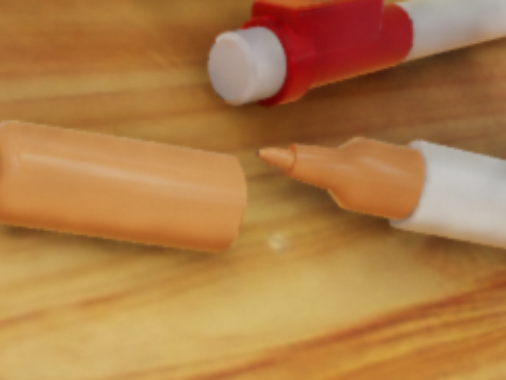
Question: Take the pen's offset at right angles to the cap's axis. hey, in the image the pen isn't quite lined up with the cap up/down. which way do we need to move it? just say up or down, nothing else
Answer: down
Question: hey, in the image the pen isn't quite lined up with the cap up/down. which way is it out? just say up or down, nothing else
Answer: up
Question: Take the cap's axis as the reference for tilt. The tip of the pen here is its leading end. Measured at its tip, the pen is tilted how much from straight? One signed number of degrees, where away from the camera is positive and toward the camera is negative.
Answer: +3°
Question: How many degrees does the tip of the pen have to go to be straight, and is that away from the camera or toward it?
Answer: 3°, toward the camera
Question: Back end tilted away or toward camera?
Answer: toward
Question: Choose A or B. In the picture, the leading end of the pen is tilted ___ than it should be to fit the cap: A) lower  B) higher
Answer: B
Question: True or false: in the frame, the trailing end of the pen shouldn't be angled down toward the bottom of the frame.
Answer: True
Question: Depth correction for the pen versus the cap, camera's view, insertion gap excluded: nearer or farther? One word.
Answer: nearer
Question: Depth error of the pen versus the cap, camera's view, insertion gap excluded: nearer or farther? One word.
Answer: farther
